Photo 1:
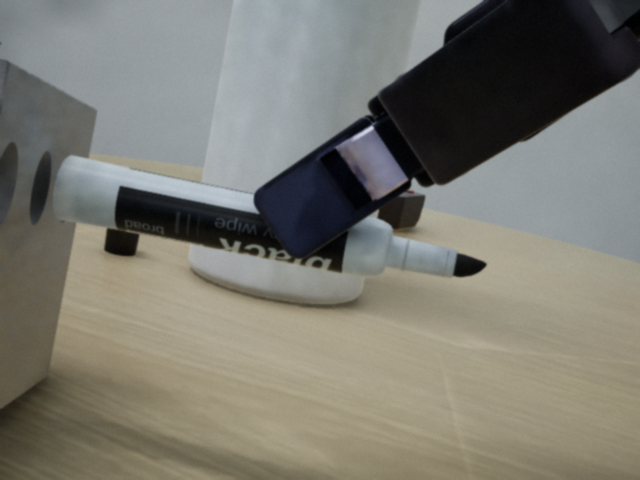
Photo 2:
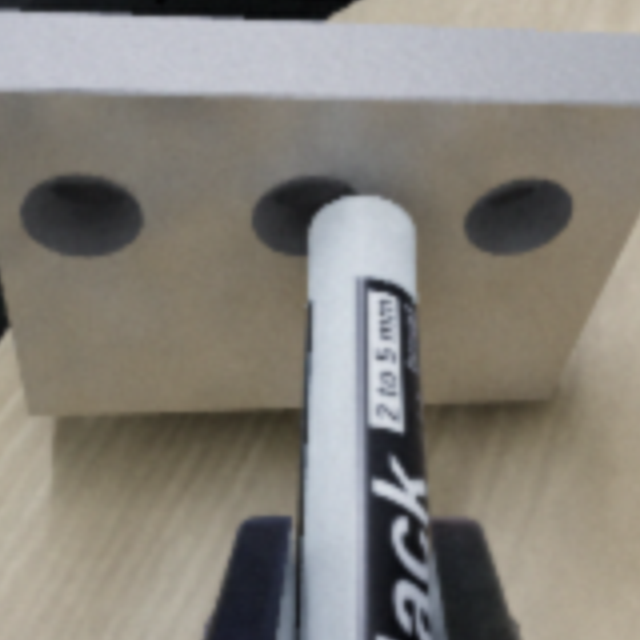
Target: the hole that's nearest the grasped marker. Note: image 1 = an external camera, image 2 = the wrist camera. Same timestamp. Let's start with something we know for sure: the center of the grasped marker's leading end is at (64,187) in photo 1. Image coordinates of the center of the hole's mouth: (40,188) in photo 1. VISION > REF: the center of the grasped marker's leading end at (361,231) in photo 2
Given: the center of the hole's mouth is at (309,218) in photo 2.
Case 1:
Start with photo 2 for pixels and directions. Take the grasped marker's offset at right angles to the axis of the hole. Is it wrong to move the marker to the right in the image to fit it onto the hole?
Yes
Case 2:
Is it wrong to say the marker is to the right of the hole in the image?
No
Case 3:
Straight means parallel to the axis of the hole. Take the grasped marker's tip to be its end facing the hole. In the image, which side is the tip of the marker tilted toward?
Right
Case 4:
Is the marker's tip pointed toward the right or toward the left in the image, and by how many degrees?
Toward the right, 7.7°
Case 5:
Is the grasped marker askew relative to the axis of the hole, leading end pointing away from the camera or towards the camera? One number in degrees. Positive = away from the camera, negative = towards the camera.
1.5
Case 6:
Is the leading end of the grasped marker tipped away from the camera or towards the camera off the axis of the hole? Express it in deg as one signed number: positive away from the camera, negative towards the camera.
1.5
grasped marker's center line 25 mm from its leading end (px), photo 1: (150,204)
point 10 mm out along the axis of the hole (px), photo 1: (77,195)
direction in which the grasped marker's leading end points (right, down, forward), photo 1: [-0.98, -0.19, 0.10]
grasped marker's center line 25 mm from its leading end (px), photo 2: (362,350)
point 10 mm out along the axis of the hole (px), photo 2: (314,260)
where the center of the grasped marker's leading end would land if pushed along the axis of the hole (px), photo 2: (358,213)
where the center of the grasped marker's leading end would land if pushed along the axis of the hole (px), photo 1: (48,184)
